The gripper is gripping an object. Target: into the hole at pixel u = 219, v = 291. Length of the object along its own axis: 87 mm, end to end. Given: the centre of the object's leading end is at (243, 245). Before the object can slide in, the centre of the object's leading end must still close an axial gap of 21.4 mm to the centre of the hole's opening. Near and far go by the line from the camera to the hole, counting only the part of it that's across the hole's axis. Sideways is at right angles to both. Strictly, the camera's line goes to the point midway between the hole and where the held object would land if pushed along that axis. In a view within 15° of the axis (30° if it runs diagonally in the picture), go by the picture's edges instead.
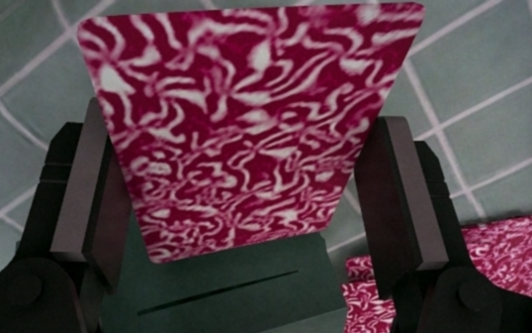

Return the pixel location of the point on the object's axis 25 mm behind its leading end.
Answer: (246, 206)
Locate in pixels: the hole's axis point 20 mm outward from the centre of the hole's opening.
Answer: (208, 265)
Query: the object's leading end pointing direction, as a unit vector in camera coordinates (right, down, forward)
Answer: [-0.12, 0.51, 0.85]
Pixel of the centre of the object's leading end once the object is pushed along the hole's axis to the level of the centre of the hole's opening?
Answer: (250, 274)
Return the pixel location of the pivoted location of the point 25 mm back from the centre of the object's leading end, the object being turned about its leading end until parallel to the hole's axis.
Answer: (231, 201)
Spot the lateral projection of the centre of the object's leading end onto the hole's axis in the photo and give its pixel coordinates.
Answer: (207, 263)
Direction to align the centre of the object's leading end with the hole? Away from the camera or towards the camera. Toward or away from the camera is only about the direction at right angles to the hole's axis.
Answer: Towards
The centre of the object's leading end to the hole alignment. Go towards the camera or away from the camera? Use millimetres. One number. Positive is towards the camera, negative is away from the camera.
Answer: 1.8
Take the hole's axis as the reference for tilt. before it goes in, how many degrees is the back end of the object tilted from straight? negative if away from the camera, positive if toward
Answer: +6.7°
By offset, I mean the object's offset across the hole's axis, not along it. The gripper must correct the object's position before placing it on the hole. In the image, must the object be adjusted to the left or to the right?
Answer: To the left
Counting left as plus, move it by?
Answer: 12.1 mm
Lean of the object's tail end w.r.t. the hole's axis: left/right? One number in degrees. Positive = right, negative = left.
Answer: 7.7
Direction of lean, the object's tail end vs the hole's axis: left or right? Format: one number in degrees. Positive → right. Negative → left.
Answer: 7.7
